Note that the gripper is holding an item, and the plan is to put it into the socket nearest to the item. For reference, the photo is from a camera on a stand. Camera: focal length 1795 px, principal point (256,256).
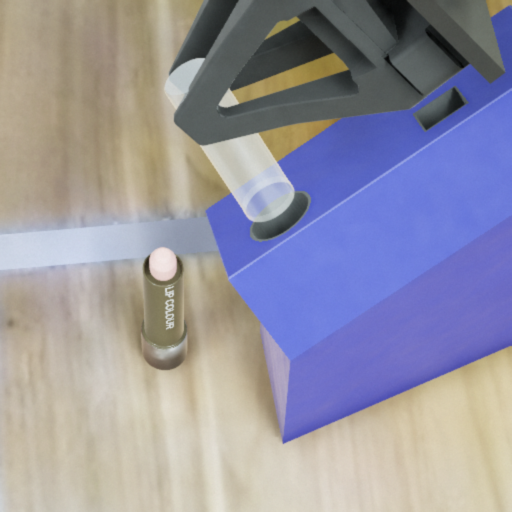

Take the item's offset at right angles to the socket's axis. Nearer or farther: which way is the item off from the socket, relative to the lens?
Nearer
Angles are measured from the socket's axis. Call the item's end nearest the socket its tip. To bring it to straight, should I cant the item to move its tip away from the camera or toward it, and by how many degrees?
Tip toward the camera, 8°
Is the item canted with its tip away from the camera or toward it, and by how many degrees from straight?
Tip away from the camera, 8°
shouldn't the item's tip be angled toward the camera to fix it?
yes
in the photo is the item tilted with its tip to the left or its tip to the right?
left
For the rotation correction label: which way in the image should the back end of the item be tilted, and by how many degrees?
Left, 3°
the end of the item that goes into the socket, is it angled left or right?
left
